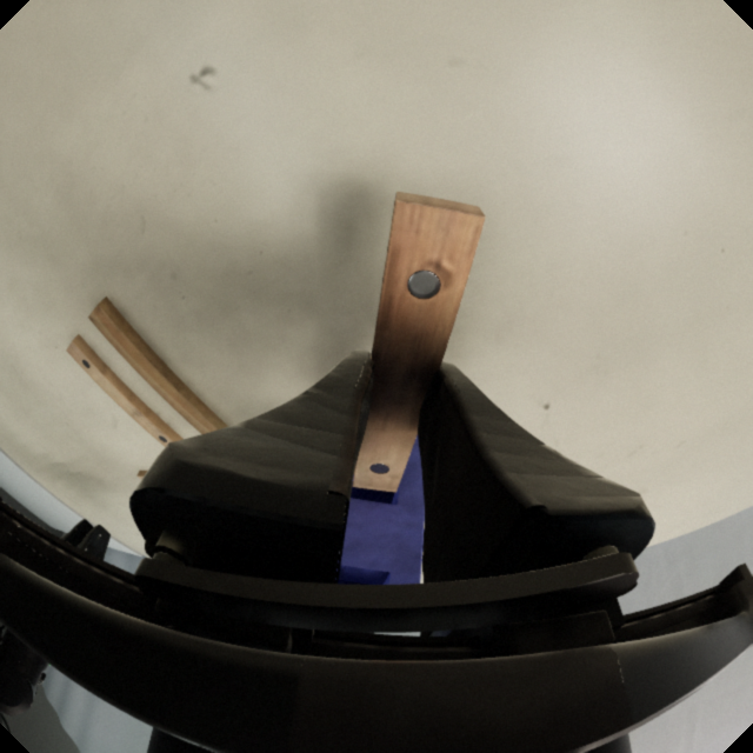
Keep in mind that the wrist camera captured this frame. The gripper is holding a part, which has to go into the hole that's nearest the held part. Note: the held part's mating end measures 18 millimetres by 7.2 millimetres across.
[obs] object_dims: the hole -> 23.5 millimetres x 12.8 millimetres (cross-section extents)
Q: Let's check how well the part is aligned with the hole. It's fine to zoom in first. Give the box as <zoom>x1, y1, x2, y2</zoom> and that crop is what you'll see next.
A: <zoom>280, 380, 460, 560</zoom>
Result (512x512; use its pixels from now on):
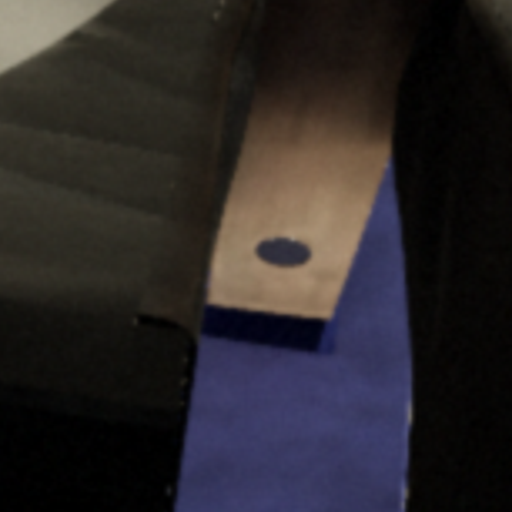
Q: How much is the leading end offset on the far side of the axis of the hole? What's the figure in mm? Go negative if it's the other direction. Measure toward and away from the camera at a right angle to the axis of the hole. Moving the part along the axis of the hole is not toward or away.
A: +2.0
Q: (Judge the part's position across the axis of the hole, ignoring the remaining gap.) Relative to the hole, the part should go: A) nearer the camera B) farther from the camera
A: A
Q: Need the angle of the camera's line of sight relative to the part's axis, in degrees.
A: 29.3°
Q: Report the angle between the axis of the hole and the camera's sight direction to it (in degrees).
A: 28.5°
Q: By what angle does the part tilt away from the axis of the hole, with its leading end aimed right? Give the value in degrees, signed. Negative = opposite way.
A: -0.3
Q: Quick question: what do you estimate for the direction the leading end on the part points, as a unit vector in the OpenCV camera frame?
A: [-0.12, 0.71, 0.69]
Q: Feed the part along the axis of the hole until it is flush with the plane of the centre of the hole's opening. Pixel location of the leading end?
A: (269, 294)
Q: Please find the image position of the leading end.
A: (270, 291)
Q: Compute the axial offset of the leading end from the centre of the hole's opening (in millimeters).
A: 1.0 mm
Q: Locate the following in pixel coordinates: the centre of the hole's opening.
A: (256, 304)
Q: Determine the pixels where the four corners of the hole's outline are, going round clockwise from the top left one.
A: (182, 253), (341, 278), (334, 355), (167, 329)
